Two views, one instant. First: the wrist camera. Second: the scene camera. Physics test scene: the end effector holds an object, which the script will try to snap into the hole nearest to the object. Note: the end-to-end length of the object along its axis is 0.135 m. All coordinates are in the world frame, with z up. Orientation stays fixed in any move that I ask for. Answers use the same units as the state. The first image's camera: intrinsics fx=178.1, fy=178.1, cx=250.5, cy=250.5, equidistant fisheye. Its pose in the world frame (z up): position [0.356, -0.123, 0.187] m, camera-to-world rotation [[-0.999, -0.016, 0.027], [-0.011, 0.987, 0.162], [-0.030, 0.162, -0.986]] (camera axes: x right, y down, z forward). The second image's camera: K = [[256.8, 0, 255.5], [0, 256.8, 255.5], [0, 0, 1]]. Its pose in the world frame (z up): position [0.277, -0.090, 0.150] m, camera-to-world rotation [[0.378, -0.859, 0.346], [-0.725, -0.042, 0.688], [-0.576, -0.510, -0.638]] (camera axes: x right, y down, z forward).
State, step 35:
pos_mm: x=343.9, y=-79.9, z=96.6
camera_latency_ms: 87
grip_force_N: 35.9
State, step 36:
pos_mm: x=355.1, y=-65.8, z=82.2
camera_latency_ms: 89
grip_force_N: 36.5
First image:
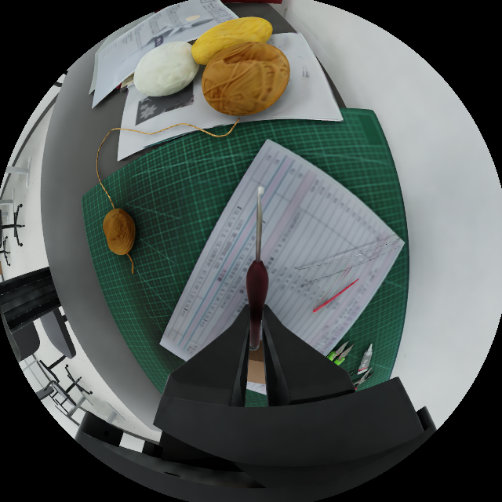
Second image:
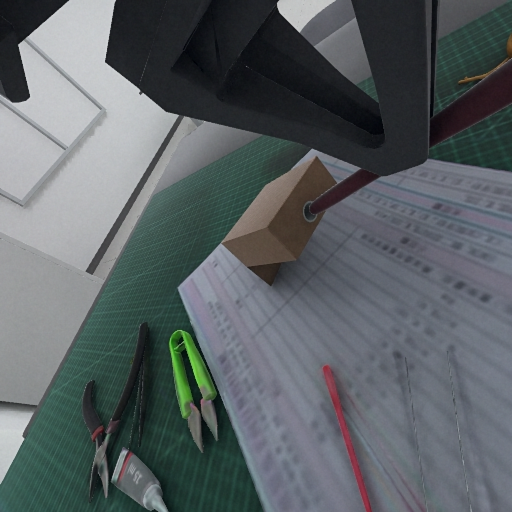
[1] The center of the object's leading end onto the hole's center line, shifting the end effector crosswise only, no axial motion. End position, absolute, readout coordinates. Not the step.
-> x=356.9, y=-66.4, z=80.1
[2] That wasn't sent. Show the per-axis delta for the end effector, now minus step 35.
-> x=11.2, y=14.1, z=-14.4
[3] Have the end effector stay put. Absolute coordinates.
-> x=355.1, y=-65.8, z=82.2
